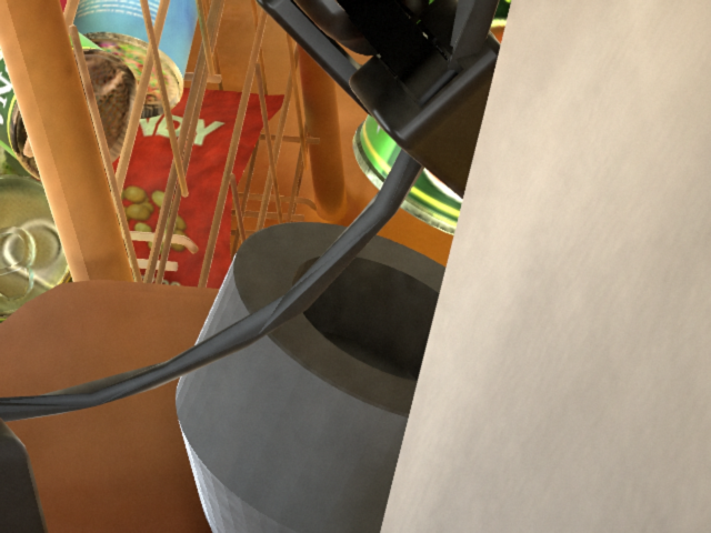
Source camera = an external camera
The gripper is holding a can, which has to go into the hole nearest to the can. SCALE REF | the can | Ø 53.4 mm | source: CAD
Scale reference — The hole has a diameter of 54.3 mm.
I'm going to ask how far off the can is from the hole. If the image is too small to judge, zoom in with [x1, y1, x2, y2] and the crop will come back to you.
[120, 80, 530, 490]
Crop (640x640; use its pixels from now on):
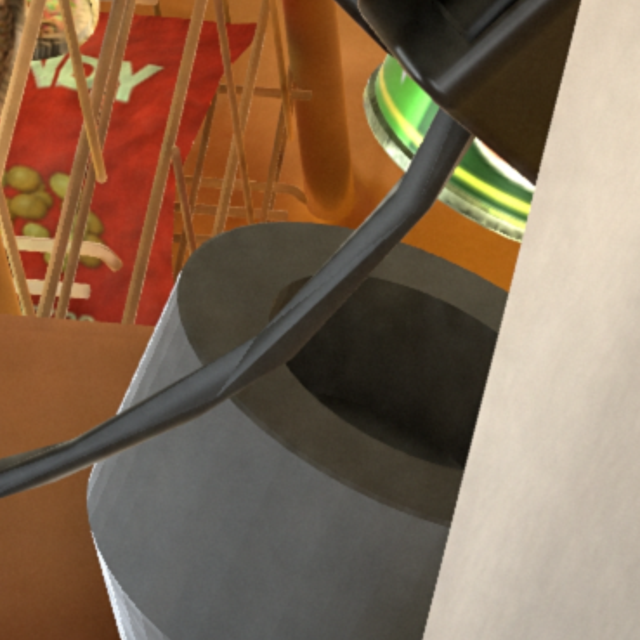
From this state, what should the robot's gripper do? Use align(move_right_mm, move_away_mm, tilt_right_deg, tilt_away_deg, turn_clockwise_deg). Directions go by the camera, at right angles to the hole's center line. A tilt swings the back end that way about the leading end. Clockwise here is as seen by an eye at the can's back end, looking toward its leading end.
align(1.4, 2.3, -1, 1, 0)
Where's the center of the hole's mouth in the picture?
[417, 370]
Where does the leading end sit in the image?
[513, 160]
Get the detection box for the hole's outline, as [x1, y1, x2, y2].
[269, 273, 564, 473]
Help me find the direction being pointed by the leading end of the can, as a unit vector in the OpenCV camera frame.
[-0.39, 0.78, 0.48]
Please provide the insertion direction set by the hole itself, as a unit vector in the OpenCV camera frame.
[-0.39, 0.80, 0.47]
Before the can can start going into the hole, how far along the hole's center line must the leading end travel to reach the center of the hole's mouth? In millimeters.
43.7 mm
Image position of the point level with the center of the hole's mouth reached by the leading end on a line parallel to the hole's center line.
[407, 372]
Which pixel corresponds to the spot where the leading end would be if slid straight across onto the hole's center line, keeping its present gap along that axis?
[524, 159]
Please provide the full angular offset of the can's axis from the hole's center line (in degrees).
1.1°
